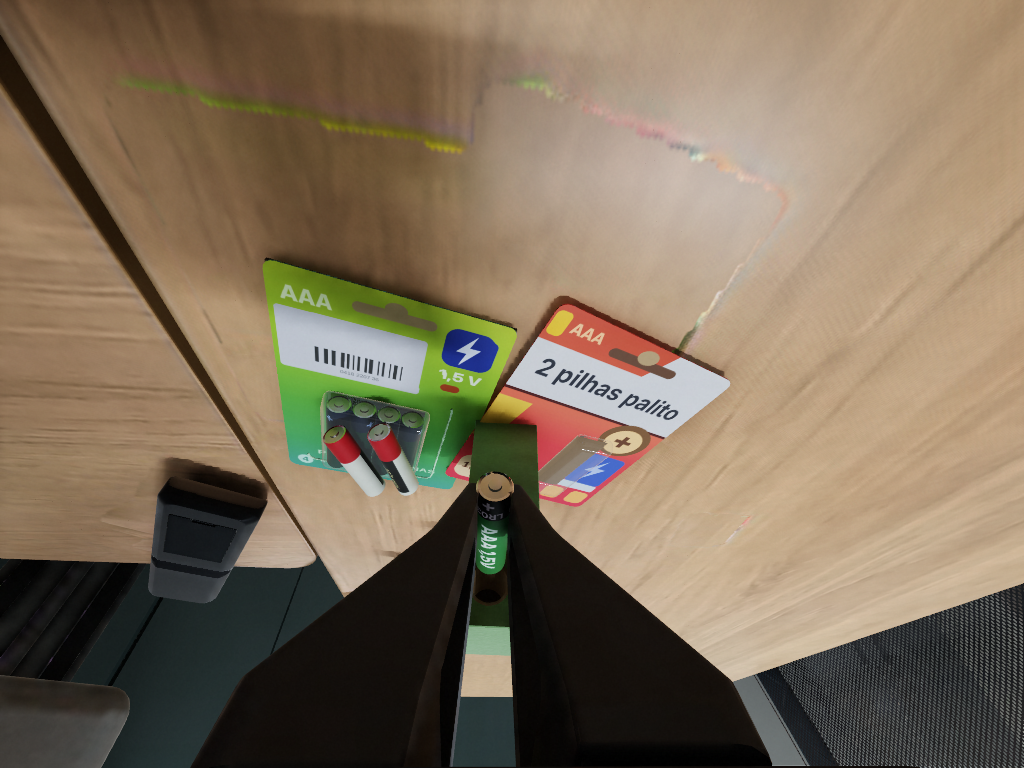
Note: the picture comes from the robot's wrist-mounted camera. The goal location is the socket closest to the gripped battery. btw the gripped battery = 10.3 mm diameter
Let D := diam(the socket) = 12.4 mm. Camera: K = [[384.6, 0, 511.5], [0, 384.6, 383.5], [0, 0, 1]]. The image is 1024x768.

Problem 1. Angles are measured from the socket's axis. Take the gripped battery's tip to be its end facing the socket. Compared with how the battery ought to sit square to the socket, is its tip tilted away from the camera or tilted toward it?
Toward it

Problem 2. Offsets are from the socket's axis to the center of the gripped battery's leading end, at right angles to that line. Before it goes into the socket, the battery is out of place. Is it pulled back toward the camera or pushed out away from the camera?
Pushed out

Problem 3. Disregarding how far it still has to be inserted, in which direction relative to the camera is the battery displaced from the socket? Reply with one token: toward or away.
away
